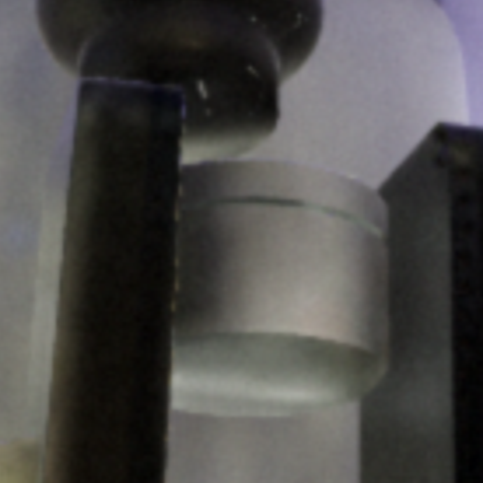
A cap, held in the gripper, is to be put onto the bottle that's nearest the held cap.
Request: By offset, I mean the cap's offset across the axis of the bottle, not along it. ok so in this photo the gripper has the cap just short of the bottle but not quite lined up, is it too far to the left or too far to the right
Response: too far to the right

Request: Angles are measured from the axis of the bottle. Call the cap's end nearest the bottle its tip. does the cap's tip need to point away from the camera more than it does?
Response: yes

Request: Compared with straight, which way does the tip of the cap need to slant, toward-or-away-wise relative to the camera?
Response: Away from the camera

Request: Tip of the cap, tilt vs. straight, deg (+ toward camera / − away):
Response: 6°

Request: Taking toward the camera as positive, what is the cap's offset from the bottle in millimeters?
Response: -3.3 mm

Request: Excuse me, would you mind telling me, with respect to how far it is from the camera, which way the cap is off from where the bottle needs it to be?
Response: Too far from the camera

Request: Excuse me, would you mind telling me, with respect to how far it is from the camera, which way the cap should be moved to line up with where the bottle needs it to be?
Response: Nearer the camera
